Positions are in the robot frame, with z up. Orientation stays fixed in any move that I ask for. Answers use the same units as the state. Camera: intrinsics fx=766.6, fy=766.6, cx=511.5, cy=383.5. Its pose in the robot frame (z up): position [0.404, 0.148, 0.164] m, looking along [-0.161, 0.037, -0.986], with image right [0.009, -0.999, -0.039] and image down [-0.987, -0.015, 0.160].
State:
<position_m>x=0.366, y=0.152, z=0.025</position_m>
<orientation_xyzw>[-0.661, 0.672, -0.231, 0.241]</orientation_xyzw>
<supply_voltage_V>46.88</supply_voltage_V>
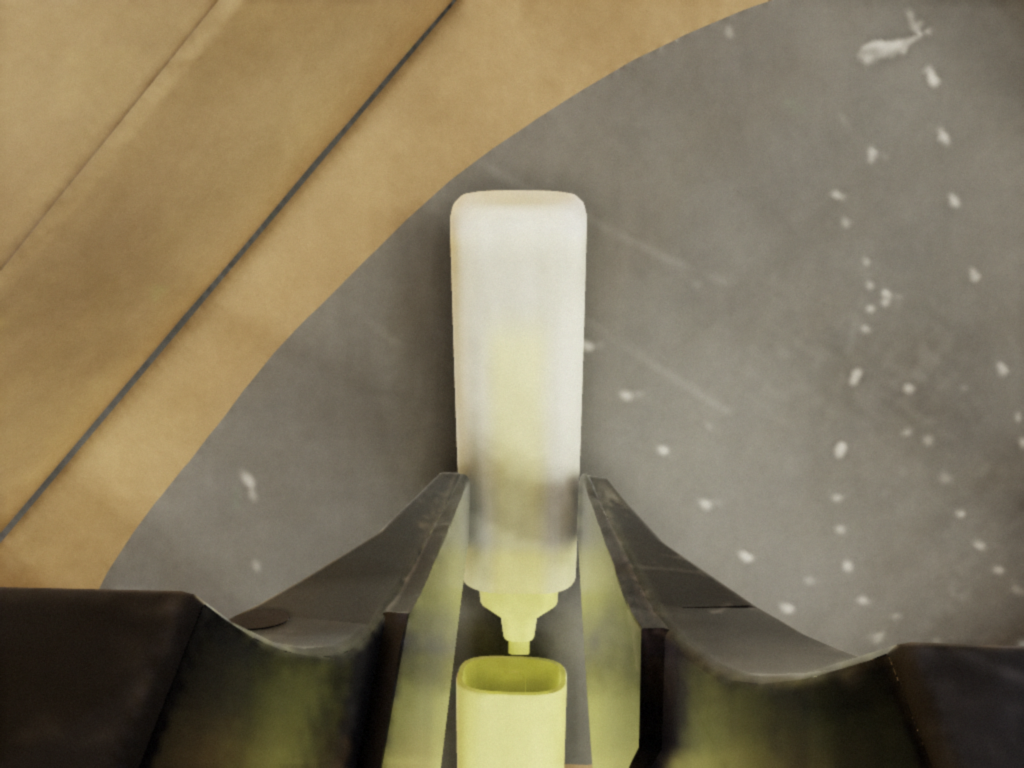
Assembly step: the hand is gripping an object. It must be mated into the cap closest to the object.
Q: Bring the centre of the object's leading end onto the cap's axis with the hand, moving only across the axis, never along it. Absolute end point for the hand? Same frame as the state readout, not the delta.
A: x=0.366, y=0.153, z=0.029
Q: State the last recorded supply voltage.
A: 46.88 V
